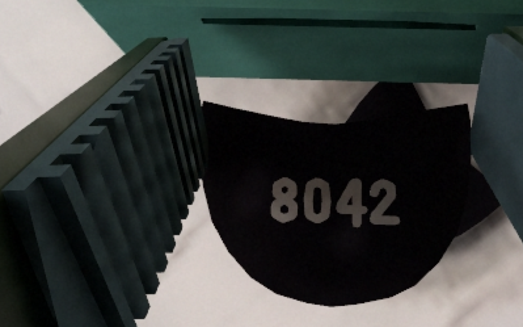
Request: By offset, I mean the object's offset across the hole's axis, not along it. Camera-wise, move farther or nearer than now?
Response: Nearer

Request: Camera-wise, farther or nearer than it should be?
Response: Farther

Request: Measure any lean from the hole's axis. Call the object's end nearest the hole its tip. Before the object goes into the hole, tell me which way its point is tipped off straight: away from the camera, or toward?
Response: Toward

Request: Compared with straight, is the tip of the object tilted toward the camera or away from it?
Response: The tip is tilted 9° toward the camera.

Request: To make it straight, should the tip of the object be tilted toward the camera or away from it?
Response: The tip should be tilted 9° away from the camera.
